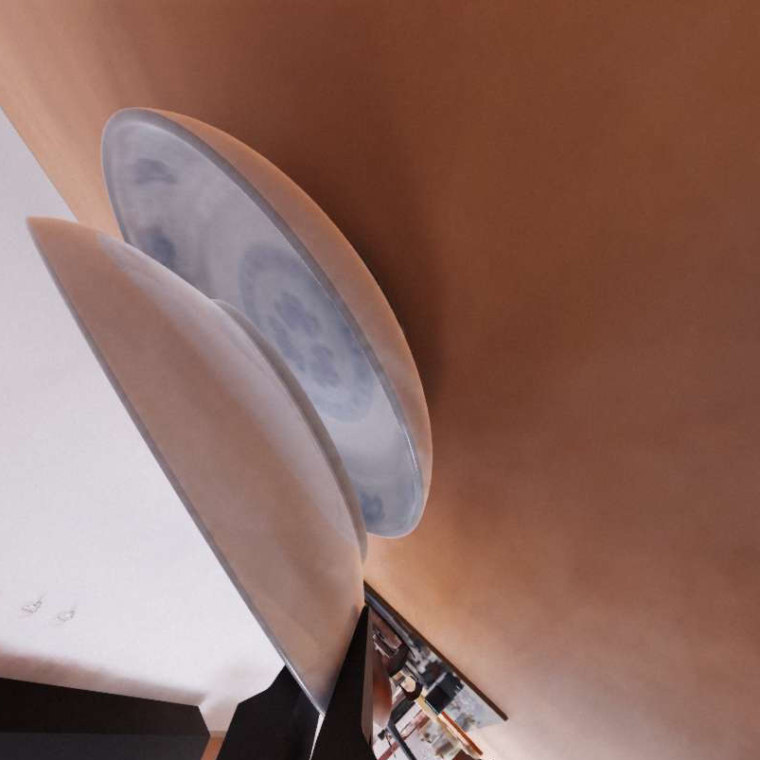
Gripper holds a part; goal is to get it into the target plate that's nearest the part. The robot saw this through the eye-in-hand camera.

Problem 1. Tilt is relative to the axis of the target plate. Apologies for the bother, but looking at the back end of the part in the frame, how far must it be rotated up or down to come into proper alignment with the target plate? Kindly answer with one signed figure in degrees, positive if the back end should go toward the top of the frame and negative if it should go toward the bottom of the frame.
-10°
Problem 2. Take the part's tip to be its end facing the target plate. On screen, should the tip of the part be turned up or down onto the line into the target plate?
up
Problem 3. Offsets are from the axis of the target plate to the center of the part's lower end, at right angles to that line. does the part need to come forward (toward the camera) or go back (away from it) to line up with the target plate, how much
back, 17.8 mm
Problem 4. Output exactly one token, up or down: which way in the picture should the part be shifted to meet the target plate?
up
